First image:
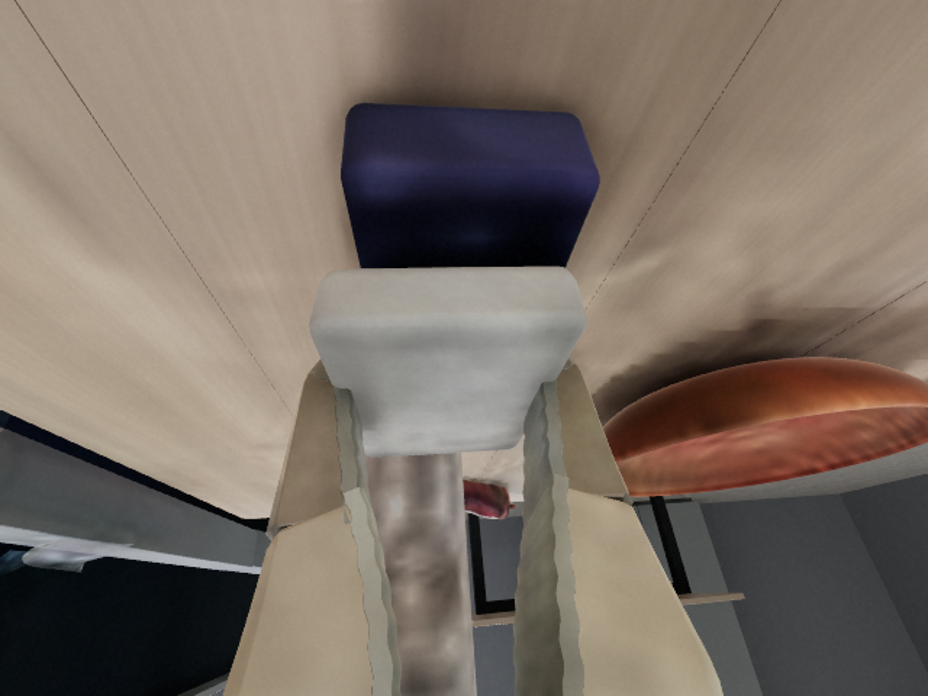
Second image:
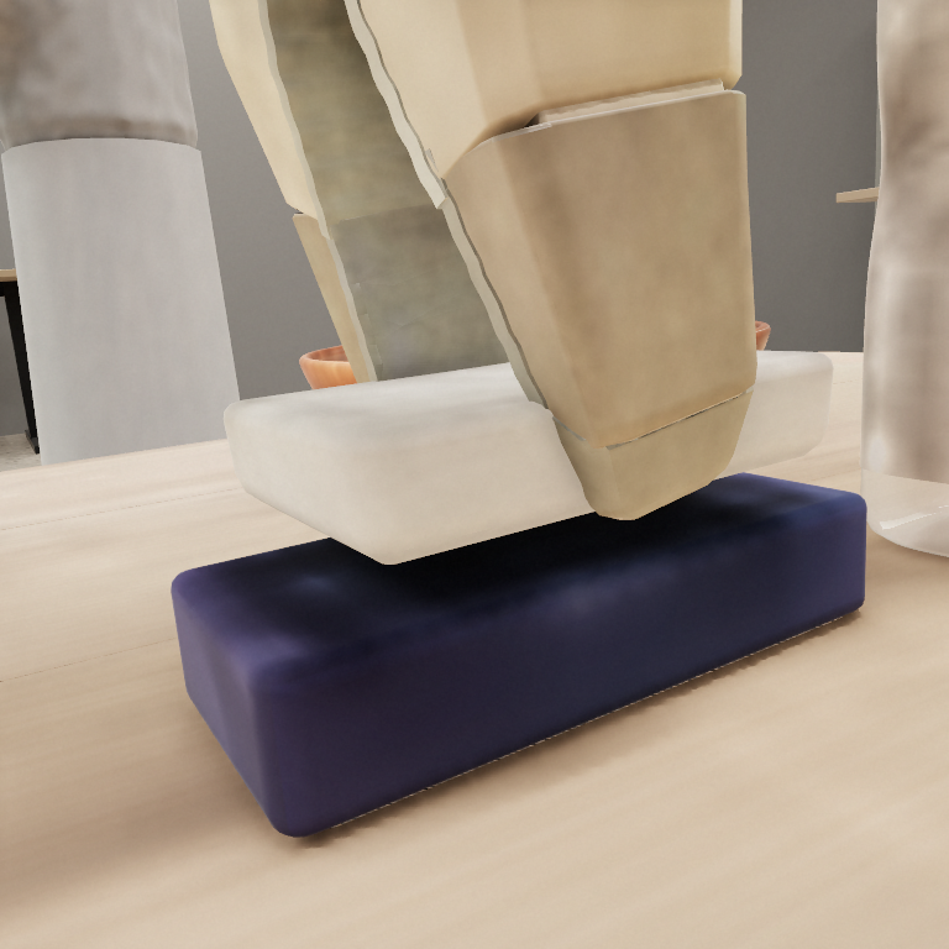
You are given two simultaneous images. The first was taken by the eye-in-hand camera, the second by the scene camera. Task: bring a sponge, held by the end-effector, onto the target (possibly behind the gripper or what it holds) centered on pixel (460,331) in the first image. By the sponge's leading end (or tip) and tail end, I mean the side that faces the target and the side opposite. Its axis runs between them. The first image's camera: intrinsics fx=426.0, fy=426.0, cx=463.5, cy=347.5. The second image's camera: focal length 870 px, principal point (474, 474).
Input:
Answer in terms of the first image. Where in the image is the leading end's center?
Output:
(445, 353)
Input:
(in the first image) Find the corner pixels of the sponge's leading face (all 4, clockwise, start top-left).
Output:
(333, 264), (563, 260), (507, 402), (375, 409)
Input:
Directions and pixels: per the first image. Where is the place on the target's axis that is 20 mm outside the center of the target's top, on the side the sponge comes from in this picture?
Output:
(464, 382)
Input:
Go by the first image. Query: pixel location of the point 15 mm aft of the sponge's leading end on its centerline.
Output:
(448, 395)
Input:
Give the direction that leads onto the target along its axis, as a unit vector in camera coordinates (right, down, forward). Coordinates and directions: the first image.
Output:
[-0.08, -0.87, 0.49]
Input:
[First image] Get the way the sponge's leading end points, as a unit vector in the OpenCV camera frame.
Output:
[-0.08, -0.86, 0.50]
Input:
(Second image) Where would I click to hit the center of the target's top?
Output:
(537, 529)
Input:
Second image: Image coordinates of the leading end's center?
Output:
(533, 482)
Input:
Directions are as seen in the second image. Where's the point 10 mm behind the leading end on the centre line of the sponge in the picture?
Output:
(530, 430)
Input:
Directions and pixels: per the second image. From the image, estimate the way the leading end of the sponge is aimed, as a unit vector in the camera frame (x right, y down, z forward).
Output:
[0.08, 0.97, 0.21]
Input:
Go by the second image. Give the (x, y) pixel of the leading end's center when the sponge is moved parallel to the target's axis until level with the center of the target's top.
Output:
(537, 540)
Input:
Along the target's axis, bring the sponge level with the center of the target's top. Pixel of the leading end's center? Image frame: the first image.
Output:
(443, 325)
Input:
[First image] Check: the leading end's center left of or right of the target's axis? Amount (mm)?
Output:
5.6 mm left
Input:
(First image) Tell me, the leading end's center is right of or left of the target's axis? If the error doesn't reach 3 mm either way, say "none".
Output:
left
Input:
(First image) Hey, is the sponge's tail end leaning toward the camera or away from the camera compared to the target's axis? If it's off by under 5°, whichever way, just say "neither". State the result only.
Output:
neither
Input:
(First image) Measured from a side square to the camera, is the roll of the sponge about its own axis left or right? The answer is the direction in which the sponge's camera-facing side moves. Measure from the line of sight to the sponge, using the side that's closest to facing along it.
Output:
right
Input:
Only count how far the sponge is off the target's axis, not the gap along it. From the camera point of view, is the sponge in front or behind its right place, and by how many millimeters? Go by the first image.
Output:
In front, 5.0 mm
